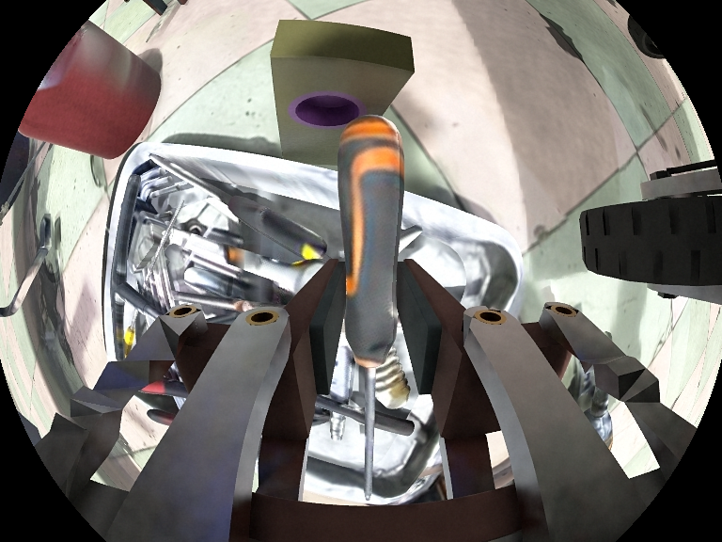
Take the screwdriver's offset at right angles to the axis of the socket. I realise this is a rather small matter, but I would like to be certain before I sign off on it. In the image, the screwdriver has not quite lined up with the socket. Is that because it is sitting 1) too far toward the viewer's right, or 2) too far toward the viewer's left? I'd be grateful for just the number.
1

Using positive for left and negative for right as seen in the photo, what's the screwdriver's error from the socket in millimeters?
-19 mm

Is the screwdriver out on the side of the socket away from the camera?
No

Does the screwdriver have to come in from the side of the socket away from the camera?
No

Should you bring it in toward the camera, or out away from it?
Out away from it

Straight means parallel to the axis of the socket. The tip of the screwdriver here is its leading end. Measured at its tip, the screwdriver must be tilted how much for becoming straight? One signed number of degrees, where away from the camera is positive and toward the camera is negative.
+4°

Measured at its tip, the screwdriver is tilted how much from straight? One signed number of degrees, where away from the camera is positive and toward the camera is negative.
-4°
